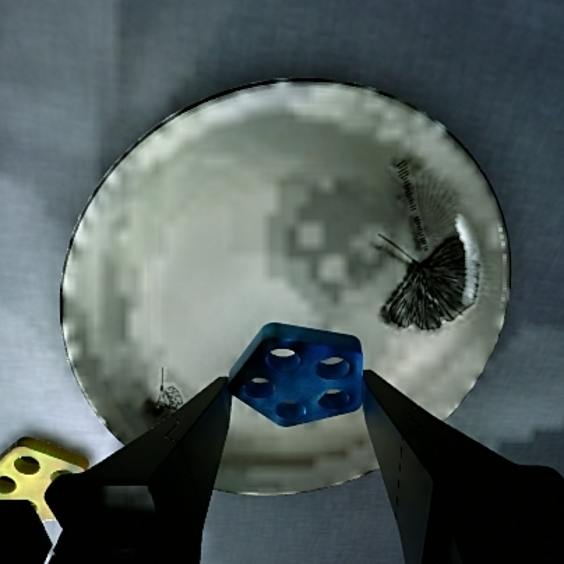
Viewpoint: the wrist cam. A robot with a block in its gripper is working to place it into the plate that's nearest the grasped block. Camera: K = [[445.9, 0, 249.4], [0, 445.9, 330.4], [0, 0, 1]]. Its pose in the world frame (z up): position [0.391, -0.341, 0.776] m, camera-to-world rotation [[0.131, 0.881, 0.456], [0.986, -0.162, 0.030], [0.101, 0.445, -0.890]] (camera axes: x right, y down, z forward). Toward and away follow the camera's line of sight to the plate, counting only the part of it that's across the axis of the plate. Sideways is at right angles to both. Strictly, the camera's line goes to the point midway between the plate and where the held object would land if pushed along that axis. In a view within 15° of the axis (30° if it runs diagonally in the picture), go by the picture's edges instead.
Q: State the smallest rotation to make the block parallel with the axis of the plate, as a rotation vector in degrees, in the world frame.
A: [-11, -16, 0]

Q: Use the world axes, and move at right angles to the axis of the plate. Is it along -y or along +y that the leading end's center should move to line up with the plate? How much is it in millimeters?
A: +y, 1.0 mm

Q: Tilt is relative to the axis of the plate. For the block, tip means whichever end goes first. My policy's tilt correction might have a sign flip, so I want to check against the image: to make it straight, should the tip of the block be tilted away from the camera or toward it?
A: The tip should be tilted away from the camera.

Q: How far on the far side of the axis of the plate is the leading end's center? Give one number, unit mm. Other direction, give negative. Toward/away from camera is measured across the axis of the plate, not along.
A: 10.4

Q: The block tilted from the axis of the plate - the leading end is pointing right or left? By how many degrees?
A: Right, 14°

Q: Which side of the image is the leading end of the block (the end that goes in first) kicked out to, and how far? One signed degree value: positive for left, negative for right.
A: -14°
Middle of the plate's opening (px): (293,333)
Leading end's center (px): (298,370)
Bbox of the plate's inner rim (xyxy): [67, 88, 503, 492]
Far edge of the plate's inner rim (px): (349,478)
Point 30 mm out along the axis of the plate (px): (309,373)
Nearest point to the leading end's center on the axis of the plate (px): (298,345)
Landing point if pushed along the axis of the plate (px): (293,357)
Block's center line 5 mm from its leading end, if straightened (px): (300,377)
